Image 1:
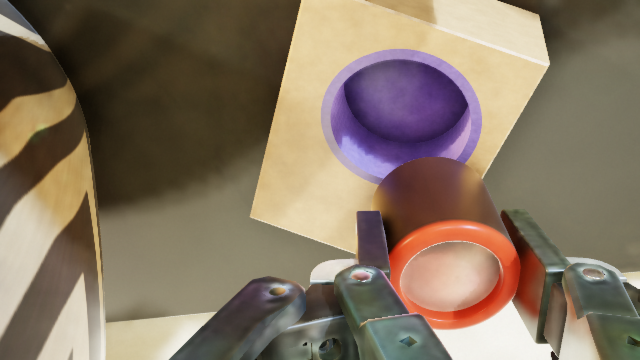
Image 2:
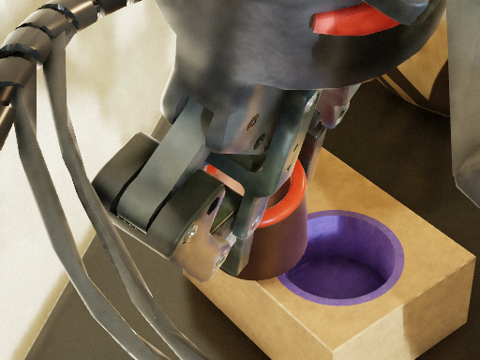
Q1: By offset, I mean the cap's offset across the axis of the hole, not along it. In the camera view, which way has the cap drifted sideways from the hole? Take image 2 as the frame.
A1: To the left
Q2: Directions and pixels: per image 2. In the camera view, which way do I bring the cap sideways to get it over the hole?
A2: To the right
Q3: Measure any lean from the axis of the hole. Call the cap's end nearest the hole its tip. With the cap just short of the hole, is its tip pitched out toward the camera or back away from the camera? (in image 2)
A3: Back away from the camera
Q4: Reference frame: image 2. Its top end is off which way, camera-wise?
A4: Toward the camera.
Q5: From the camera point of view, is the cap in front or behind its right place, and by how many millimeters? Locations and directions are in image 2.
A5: Behind, 5.8 mm
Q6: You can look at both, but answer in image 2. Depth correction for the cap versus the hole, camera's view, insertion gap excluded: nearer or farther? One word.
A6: nearer
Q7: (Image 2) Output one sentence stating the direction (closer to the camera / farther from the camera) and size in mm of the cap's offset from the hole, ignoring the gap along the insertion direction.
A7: The cap is 5.8 mm farther from the camera.
